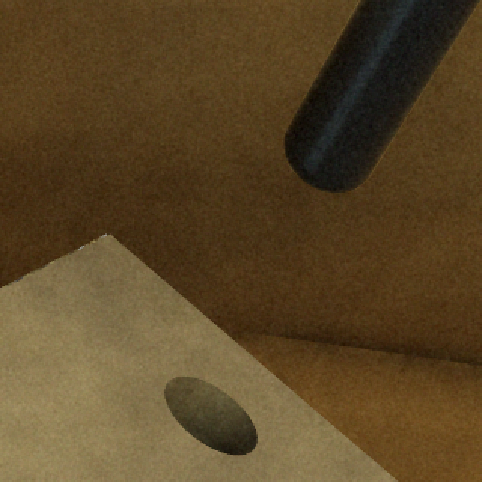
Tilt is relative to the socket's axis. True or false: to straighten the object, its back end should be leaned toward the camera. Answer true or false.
false
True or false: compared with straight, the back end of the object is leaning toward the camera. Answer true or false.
true
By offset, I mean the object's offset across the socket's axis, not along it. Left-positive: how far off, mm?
6.9 mm
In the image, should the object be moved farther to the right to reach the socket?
Yes
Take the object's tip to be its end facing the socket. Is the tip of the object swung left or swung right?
It's swung right.
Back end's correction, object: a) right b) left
a
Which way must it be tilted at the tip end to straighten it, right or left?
left
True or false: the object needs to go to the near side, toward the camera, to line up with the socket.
False
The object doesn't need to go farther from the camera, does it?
Yes, it does.
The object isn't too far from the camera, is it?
No, it isn't.
